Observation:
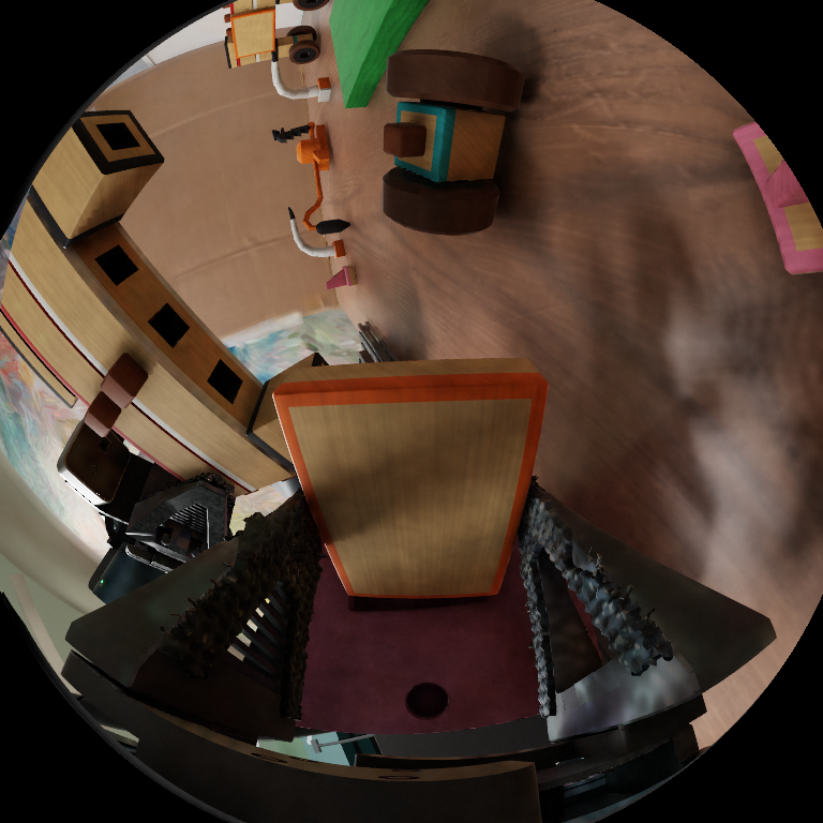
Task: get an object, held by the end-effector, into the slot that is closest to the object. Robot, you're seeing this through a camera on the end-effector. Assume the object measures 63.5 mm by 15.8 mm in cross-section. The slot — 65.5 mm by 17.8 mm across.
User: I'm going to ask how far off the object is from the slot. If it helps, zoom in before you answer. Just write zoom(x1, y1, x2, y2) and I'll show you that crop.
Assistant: zoom(200, 300, 600, 700)
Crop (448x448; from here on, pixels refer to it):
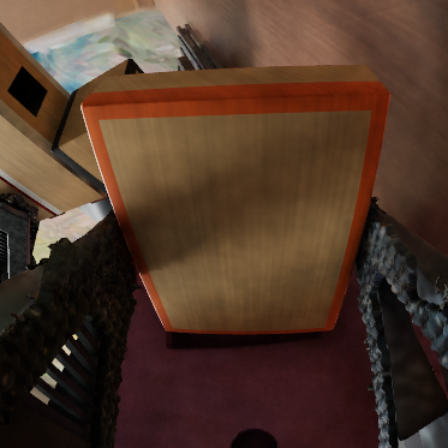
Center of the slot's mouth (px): [244, 326]
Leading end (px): [249, 317]
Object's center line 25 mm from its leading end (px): [246, 282]
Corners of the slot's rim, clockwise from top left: [167, 310], [318, 298], [325, 336], [165, 348]
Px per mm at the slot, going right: 2.4
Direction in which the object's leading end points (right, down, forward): [0.06, 0.87, 0.49]
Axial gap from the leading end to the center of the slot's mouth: 12.3 mm
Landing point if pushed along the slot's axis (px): [250, 326]

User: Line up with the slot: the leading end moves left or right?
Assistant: Left

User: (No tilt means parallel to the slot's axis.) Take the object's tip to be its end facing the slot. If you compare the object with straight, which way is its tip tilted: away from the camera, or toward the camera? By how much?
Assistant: Toward the camera, 11 degrees

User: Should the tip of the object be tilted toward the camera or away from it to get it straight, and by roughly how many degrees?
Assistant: Away from the camera, 11°

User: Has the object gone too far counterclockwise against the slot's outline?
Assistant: No

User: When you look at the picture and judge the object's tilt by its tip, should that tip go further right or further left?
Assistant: The tip should go further right.
